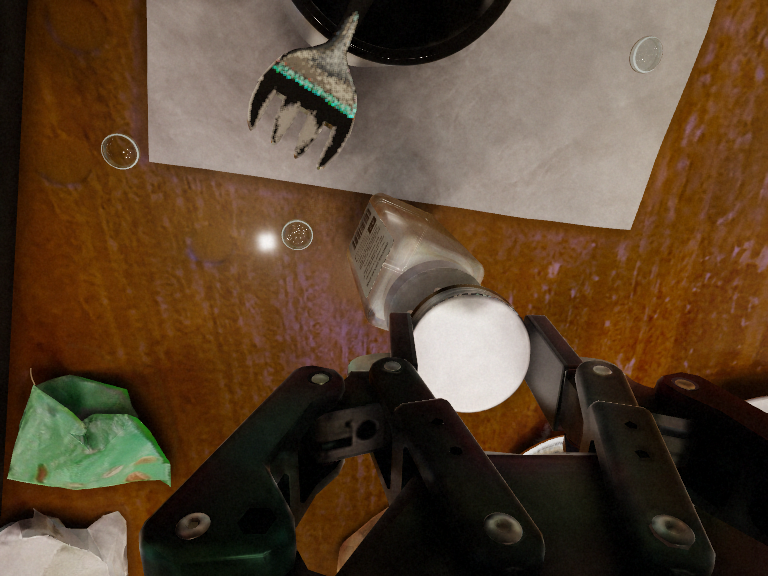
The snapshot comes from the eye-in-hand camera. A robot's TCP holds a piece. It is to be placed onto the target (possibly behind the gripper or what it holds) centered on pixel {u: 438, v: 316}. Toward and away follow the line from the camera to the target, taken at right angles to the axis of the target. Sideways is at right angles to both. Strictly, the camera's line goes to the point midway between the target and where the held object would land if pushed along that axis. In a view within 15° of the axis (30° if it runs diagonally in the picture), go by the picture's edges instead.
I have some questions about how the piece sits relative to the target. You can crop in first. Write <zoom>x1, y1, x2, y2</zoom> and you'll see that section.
<zoom>320, 280, 530, 490</zoom>
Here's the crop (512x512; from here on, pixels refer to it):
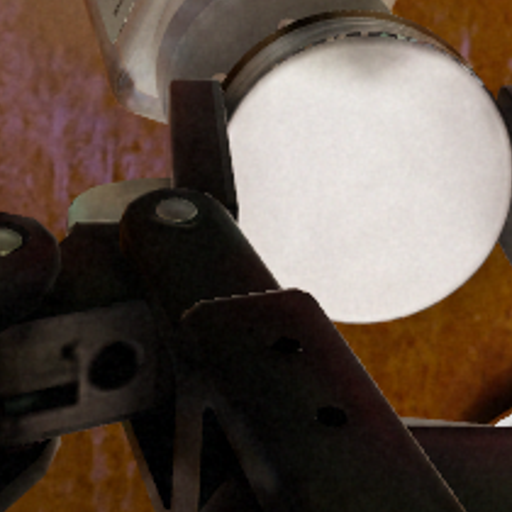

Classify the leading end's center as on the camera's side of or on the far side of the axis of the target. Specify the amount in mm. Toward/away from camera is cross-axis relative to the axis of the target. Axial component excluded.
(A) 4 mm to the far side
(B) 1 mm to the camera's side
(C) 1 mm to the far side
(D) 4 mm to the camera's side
A

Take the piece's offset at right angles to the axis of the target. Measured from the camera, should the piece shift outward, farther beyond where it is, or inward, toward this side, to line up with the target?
Inward

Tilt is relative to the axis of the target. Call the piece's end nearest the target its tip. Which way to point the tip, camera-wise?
Toward the camera.

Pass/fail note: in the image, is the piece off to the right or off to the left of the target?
Off to the right

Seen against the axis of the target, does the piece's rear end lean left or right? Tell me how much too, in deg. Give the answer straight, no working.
0.0°

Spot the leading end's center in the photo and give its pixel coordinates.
[348, 155]

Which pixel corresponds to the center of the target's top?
[290, 89]

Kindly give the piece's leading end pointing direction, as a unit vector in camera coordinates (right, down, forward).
[-0.02, -0.17, 0.99]

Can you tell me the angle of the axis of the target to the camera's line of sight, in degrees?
31.8°

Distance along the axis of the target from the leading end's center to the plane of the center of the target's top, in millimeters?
18 mm

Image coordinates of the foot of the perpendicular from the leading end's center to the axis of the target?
[323, 144]
